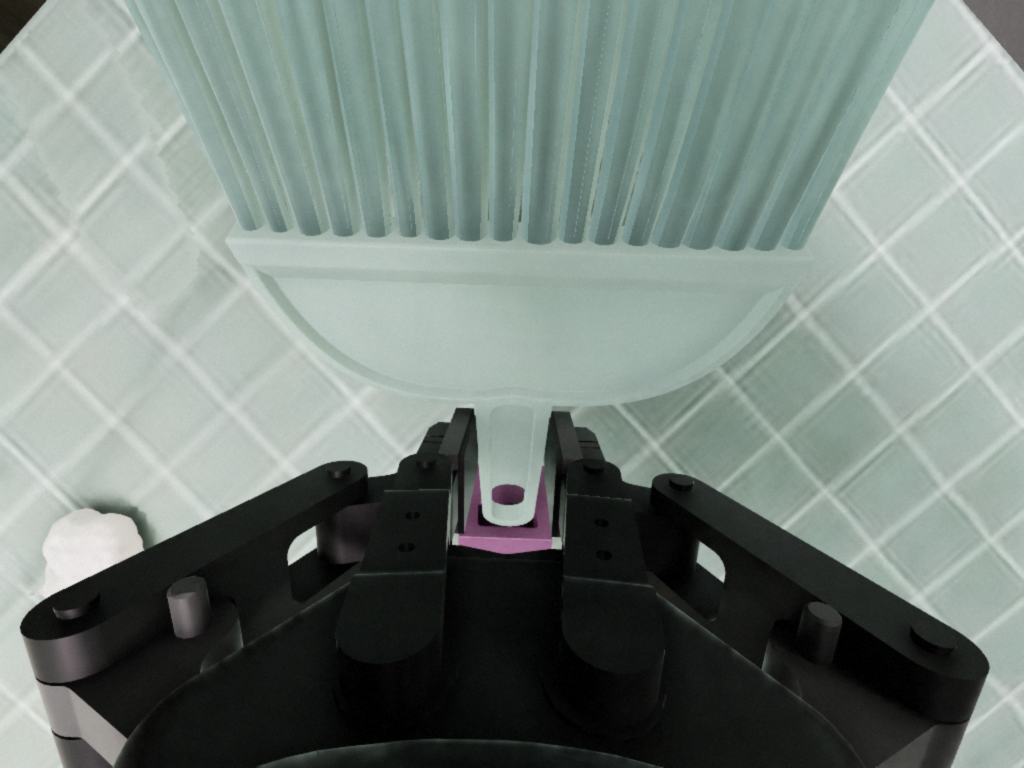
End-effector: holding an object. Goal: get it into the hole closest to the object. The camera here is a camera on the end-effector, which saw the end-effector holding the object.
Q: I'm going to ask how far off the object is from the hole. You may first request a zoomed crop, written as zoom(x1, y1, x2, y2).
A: zoom(340, 340, 600, 600)
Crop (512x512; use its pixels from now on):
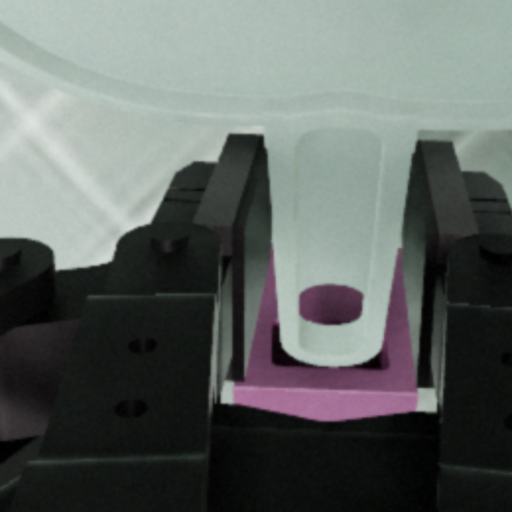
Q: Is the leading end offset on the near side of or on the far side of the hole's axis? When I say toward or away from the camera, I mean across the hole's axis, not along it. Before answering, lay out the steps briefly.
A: Leading end at [328, 350], hole at [329, 343]
Gap along the axis ≈ 2.4 mm
Pushed straight in, it lands at [328, 357]
Its miss has a component of 14.5 px to the near side
Scale that way ≈ 3.84 px/mm
Offset = 14.5 / 3.84 = 3.8 mm
So: near side
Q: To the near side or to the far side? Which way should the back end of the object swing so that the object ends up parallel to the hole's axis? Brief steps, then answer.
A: If it were straight, the object would be seen about 38° from end-on
It's seen about 26° from end-on
Its back end leans 38 - 26 = 12° to the near side, so its leading end points to the far side
So: far side
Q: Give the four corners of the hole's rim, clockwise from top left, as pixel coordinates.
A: [273, 318], [387, 322], [389, 370], [269, 365]
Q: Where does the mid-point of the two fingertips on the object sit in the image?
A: [337, 211]
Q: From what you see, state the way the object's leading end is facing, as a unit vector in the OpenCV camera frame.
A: [-0.03, 0.65, 0.76]
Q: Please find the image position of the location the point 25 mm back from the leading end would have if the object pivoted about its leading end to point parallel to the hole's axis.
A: [334, 268]
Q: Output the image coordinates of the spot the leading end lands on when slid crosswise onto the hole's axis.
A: [330, 336]
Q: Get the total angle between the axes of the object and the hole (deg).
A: 12°
